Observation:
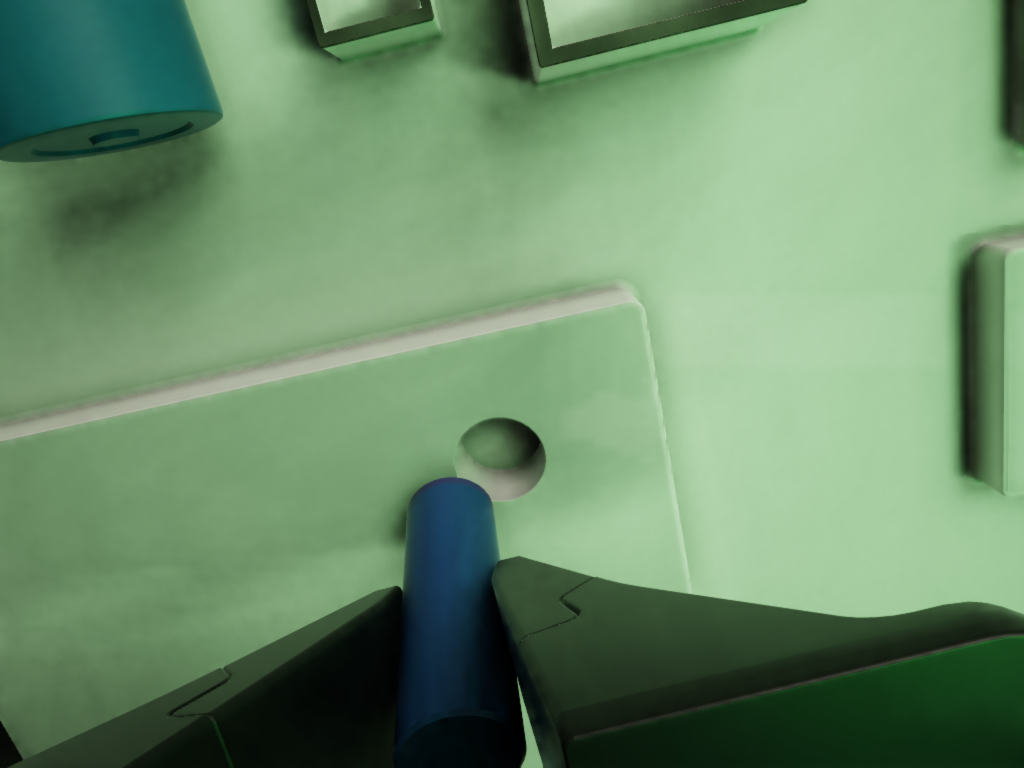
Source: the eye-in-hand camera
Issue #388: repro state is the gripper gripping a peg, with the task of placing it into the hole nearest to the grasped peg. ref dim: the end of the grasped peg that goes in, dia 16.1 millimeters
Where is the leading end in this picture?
(450, 512)
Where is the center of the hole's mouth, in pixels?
(499, 460)
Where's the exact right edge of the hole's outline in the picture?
(544, 465)
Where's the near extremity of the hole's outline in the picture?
(505, 418)
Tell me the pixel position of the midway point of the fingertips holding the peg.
(464, 591)
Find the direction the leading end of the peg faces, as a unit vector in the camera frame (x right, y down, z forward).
[-0.10, -0.42, 0.90]
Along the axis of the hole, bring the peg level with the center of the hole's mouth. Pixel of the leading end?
(451, 506)
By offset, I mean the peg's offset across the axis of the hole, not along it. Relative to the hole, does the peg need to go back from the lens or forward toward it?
Forward toward the lens, 10.5 mm.
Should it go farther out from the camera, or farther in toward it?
Farther in toward the camera, 10.5 mm.
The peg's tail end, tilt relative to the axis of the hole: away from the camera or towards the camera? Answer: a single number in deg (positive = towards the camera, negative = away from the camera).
-6
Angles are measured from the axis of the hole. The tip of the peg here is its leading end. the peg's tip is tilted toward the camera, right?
yes
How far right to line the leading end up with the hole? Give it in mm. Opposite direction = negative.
8.1
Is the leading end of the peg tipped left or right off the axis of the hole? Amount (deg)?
Left, 7°
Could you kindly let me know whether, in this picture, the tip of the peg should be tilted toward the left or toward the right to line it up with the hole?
The tip should be tilted toward the right.
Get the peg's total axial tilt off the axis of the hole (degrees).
9°
